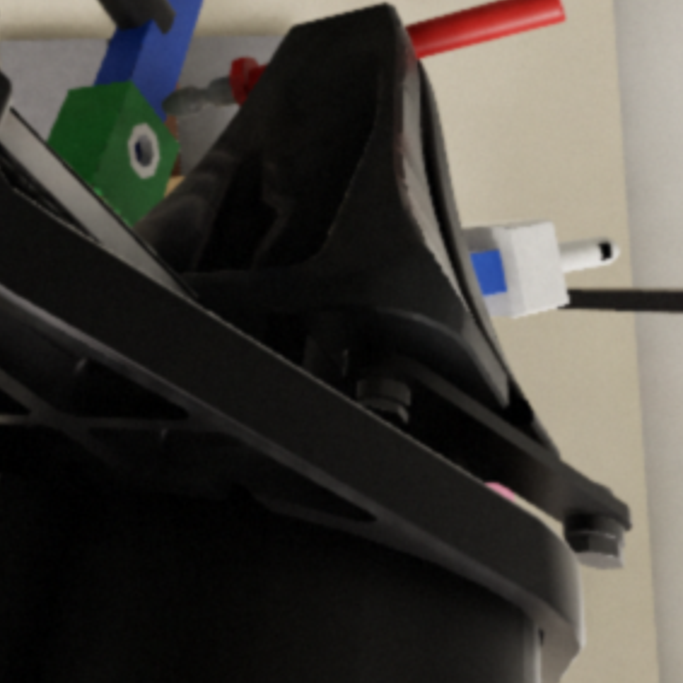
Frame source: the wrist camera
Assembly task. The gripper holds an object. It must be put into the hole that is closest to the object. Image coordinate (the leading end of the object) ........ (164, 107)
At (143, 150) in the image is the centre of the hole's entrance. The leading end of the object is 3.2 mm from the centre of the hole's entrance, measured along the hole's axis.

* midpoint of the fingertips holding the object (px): (352, 49)
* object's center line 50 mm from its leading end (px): (396, 46)
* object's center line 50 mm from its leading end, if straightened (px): (400, 80)
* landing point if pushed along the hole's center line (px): (151, 109)

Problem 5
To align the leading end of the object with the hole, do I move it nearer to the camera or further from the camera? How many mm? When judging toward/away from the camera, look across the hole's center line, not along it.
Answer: nearer, 4.7 mm

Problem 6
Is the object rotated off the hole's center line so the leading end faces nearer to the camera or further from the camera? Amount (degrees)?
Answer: nearer, 1°

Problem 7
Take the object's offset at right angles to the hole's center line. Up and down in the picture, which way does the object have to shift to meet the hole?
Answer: Down

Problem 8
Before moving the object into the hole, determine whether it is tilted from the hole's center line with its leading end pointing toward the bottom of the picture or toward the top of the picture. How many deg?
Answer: down, 7°

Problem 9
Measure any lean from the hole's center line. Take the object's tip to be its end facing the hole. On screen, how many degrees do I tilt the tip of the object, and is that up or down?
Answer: 7°, up
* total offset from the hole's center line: 9.8 mm
